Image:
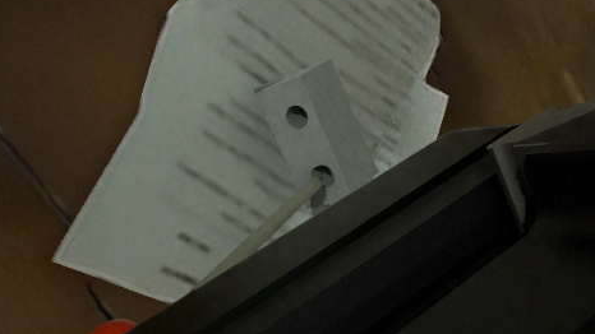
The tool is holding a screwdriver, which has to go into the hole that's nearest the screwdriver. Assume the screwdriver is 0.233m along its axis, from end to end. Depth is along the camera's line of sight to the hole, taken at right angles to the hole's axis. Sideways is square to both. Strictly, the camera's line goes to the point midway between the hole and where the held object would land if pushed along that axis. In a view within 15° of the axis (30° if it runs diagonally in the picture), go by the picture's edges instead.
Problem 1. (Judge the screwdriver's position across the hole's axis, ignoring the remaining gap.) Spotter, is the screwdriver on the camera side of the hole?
Yes

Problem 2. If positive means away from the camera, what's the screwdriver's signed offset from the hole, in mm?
-4.3 mm
